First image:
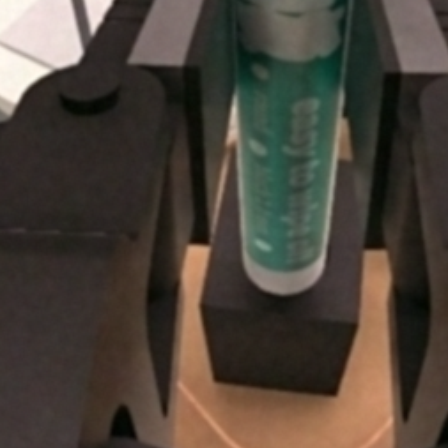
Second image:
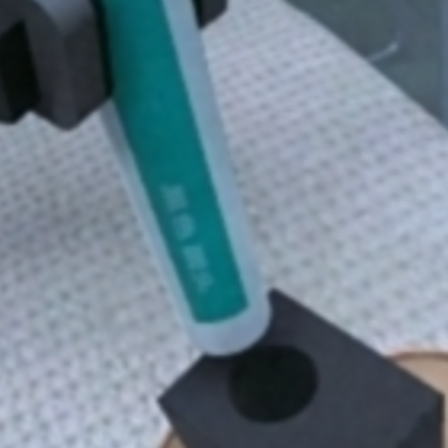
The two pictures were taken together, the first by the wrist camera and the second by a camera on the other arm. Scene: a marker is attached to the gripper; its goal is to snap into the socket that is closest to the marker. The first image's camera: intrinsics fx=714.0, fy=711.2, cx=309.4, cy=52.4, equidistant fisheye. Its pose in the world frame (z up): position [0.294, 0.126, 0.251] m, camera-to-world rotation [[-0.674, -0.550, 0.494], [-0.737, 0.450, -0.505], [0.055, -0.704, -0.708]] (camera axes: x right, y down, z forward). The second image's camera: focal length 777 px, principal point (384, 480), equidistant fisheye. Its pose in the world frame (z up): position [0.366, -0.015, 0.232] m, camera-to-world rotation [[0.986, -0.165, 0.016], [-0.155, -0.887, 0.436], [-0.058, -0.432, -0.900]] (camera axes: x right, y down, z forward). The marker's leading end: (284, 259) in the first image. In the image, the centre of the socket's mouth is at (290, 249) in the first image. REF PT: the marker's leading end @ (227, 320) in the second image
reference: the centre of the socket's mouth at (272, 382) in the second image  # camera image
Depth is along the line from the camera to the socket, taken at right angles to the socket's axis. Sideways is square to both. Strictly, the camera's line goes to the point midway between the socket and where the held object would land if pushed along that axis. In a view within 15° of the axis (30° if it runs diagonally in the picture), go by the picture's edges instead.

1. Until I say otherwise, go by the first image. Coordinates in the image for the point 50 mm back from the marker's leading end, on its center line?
(289, 99)
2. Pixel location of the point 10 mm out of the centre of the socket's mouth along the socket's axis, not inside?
(291, 227)
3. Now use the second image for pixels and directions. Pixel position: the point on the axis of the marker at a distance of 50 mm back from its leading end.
(157, 106)
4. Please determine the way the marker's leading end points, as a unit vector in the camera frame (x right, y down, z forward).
[0.04, 0.44, 0.90]
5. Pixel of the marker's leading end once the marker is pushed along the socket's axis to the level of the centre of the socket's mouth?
(240, 357)
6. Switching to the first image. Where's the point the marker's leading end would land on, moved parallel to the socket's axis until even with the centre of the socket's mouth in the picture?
(282, 285)
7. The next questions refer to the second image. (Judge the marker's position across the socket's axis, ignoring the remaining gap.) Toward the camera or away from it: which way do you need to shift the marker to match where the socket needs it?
Toward
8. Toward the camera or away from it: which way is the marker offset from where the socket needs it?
Away
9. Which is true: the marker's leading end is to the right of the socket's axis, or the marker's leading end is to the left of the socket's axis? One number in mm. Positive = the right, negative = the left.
-4.2
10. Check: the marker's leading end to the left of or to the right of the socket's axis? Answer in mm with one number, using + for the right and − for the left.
-4.2
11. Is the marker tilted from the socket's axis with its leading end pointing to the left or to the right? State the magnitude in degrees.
left, 1°
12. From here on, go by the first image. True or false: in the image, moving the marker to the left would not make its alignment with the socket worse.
False
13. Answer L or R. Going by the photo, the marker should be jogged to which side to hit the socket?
R
